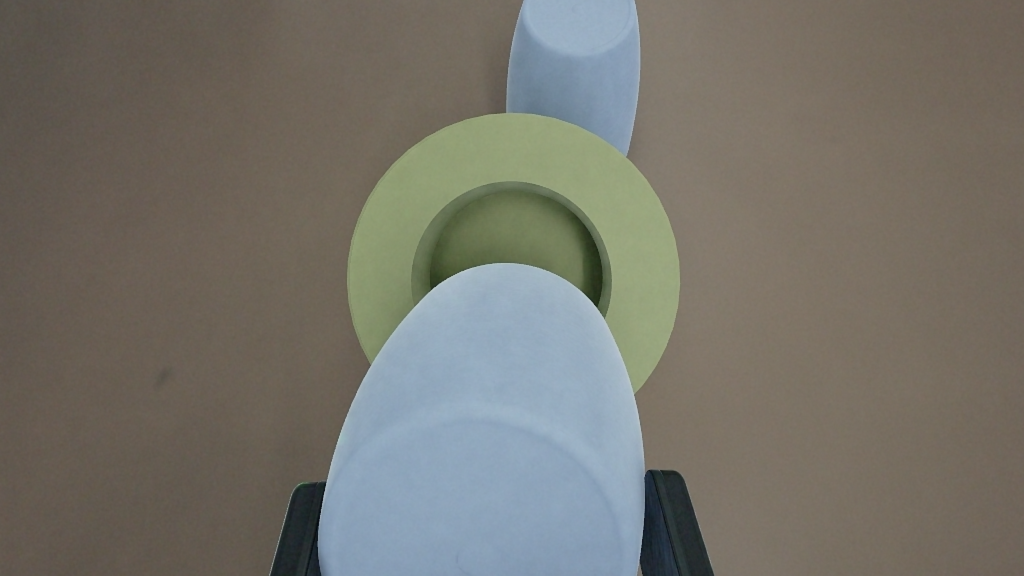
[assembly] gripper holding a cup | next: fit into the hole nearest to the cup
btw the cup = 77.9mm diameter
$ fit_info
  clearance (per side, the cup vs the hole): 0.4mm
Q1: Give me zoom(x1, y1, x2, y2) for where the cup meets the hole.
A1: zoom(330, 16, 890, 576)
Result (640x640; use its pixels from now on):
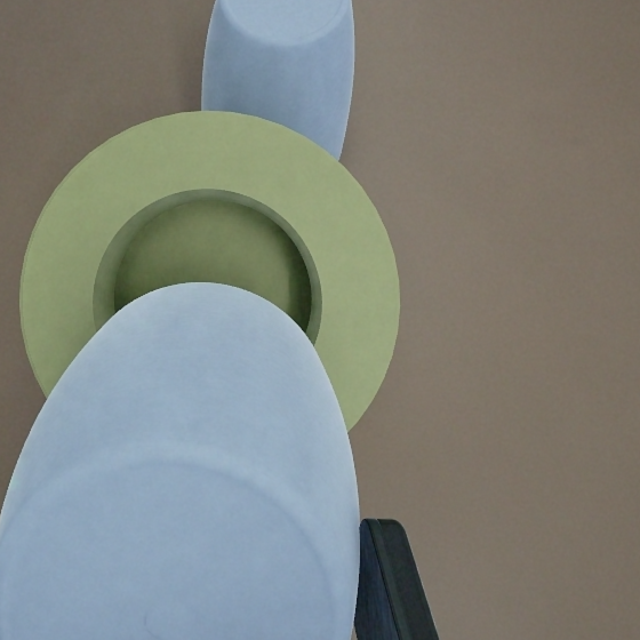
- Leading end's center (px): (201, 409)
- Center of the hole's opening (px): (206, 304)
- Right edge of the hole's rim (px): (322, 305)
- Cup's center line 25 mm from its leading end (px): (196, 436)
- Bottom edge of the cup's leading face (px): (201, 530)
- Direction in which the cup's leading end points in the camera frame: [0.04, -0.14, 0.99]
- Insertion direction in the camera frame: [0.06, -0.07, 1.00]

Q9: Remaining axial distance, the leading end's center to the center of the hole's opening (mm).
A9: Hard to tell when looking along the axis: about 10 to 32 mm. A look from the side would help.
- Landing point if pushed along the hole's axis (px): (206, 392)

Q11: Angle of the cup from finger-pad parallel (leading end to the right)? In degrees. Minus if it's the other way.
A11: 5

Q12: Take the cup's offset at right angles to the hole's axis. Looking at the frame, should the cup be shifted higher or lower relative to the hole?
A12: Higher

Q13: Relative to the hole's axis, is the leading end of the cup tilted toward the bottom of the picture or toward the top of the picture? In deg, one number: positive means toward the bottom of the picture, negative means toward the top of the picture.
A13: -4

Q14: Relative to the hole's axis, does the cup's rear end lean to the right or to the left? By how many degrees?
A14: 1 degree right
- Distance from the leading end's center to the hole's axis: 30.4 mm
